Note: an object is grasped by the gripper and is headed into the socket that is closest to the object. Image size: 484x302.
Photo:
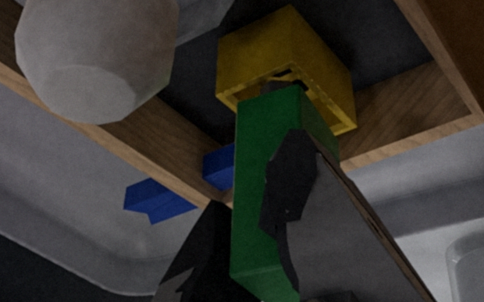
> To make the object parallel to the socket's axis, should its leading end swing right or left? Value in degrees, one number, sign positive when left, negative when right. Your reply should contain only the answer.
+0.8
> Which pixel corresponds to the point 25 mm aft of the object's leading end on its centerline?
(288, 175)
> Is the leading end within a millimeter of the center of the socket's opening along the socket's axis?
no
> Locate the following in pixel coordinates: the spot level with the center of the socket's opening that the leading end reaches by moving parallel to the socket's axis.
(286, 92)
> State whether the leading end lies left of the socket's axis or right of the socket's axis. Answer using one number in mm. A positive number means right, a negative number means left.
-0.5
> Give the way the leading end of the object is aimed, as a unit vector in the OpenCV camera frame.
[-0.03, -0.77, 0.64]
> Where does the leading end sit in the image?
(286, 100)
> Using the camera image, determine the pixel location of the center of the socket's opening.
(289, 112)
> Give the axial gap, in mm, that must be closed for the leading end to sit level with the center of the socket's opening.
3.1 mm
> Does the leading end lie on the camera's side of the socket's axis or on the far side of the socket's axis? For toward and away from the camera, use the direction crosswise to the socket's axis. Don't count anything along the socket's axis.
camera's side
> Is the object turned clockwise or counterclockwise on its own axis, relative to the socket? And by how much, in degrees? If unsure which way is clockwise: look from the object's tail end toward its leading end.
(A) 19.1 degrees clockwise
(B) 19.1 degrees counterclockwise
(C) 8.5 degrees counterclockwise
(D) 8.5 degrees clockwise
D
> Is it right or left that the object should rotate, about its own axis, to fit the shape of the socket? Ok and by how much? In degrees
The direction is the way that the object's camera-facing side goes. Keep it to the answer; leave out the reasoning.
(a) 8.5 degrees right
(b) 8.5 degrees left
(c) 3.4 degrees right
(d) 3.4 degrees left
b
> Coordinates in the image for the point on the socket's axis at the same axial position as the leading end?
(289, 120)
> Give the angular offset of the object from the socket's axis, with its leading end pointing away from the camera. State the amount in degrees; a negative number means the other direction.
-0.4
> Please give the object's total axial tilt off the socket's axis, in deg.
0.9
